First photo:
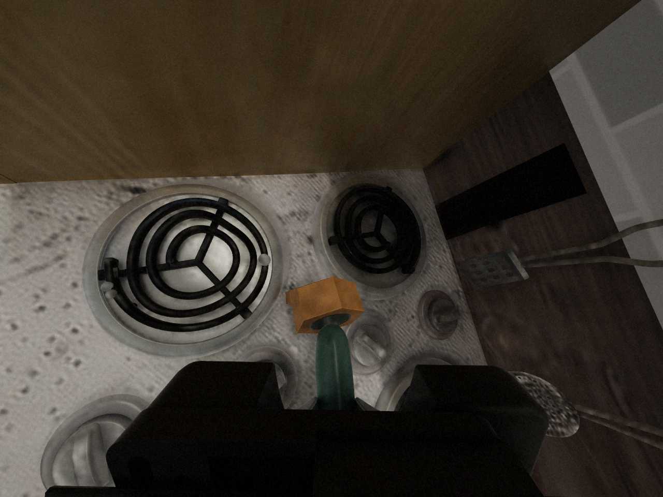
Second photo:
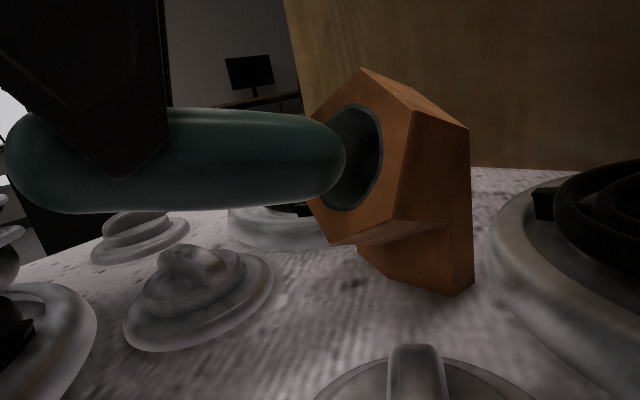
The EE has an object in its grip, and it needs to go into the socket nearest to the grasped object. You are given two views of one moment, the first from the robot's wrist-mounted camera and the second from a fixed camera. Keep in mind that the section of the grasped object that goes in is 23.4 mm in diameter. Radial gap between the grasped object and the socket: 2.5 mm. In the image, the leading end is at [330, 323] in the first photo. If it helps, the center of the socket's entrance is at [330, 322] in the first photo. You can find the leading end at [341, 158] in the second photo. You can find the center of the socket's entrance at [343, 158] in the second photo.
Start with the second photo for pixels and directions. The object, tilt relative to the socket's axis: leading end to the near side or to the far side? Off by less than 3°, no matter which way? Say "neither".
Near side
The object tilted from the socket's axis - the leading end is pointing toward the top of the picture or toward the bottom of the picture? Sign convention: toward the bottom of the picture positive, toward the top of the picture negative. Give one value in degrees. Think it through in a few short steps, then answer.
Leading end at [341, 158]
50 mm back along its center line: [142, 158]
If it were straight, that would be at [144, 120]
The difference has a component of 39.8 px toward the bottom of the picture
At about 4.83 px/mm, that's 39.8 / 4.83 = 8.2 mm
Its tail end leans asin(8.2 / 50) = 9° that way, so its leading end points toward the top of the picture
Answer: -9
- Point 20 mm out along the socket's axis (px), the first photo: [337, 351]
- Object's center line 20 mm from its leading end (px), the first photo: [332, 354]
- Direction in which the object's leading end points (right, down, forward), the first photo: [-0.08, -0.88, 0.46]
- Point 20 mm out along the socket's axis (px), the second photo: [282, 146]
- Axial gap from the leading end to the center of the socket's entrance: 0.9 mm
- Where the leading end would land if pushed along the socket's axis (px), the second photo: [343, 158]
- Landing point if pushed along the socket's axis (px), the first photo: [330, 322]
